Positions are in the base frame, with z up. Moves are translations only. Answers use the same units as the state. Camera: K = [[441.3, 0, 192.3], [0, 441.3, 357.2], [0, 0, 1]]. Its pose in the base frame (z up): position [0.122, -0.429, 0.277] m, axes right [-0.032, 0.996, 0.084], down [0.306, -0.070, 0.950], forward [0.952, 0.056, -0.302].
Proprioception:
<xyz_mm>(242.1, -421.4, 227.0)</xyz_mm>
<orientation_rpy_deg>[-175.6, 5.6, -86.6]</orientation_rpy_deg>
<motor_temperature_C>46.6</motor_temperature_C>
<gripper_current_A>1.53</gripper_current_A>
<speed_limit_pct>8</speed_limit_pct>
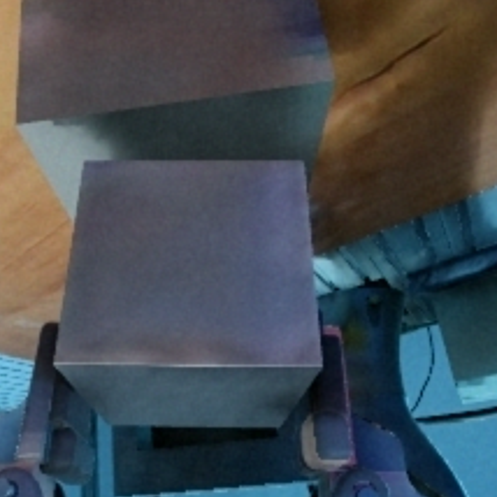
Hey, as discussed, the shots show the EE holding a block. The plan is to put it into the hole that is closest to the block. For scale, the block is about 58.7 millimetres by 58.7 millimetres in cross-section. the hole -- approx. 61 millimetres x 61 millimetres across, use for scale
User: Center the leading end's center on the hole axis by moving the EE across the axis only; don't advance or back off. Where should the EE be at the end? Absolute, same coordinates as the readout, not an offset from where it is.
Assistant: (242.4, -423.4, 226.9)

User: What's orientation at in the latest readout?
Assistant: [-175.6, 5.6, -86.6]
